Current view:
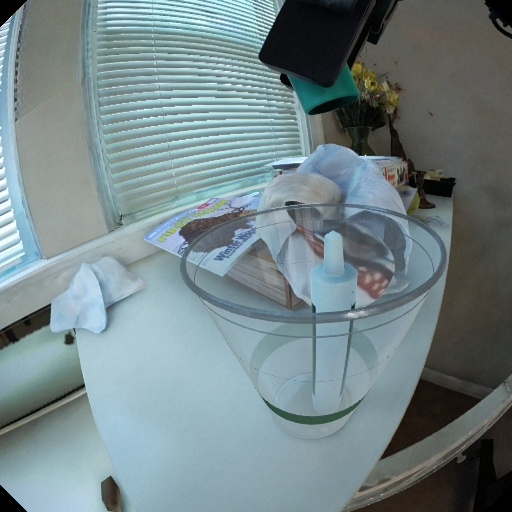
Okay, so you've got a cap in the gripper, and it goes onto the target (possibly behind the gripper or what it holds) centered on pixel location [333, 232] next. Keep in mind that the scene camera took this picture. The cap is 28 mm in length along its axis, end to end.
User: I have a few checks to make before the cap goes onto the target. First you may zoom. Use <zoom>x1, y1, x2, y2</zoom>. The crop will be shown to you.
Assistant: <zoom>260, 60, 480, 280</zoom>
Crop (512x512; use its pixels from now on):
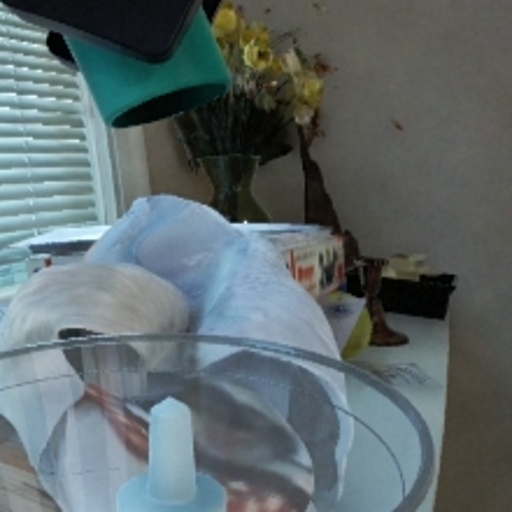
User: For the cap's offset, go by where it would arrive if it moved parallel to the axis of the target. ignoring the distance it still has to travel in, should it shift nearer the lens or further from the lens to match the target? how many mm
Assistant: further from the lens, 2.0 mm
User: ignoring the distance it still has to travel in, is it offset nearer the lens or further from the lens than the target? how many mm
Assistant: nearer the lens, 2.0 mm
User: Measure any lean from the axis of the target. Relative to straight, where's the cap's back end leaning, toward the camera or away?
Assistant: It's leaning away from the camera.
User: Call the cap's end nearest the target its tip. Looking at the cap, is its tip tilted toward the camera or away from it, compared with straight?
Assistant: toward
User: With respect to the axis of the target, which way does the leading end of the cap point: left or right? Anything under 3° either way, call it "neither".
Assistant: right
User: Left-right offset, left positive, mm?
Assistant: -3.4 mm
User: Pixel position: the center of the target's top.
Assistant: (170, 400)
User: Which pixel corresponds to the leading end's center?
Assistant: (169, 107)
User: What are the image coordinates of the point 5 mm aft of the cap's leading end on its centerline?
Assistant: (156, 75)
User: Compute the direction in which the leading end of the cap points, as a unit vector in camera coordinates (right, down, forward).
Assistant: [0.32, 0.91, 0.25]
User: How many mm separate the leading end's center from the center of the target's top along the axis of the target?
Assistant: 41.9 mm
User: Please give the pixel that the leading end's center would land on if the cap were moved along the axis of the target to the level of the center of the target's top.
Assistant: (192, 405)
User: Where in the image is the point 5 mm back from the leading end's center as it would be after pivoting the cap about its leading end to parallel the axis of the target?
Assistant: (164, 73)
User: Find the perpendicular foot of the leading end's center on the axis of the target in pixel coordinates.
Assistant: (145, 112)
